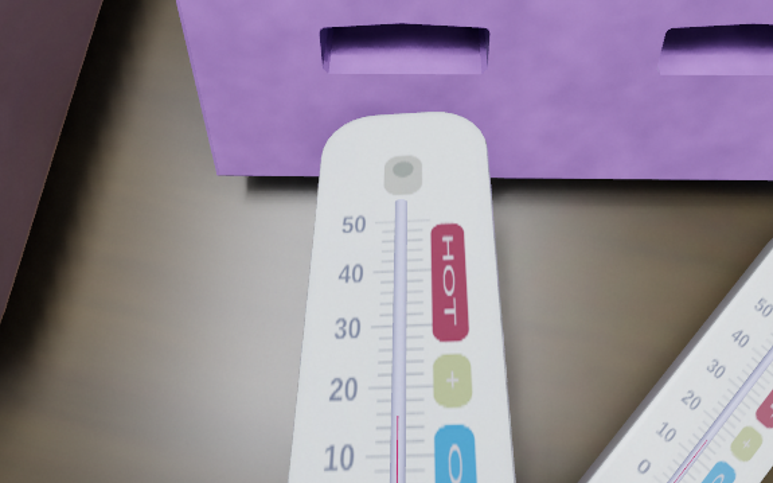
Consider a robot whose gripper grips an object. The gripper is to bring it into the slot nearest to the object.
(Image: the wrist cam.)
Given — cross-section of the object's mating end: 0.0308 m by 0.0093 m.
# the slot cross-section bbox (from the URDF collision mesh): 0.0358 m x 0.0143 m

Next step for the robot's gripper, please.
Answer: Turn the object 4.8° clockwise, as seen from its back end. Then slide it straight in.
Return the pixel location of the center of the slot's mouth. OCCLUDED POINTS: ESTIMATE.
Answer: (404, 49)
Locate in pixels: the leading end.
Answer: (405, 126)
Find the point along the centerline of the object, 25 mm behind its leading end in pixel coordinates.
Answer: (404, 230)
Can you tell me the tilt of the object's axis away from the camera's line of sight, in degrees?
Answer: 45.9
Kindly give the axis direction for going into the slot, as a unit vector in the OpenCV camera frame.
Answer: [0.03, -0.68, 0.73]
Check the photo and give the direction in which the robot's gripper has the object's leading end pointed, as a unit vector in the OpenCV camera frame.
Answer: [0.02, -0.68, 0.73]
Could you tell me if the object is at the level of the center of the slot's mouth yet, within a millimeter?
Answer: no
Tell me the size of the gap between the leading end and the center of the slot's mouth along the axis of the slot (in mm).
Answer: 22.5
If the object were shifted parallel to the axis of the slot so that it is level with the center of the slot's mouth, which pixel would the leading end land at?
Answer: (407, 50)
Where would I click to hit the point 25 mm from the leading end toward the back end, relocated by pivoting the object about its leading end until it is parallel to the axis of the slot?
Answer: (403, 230)
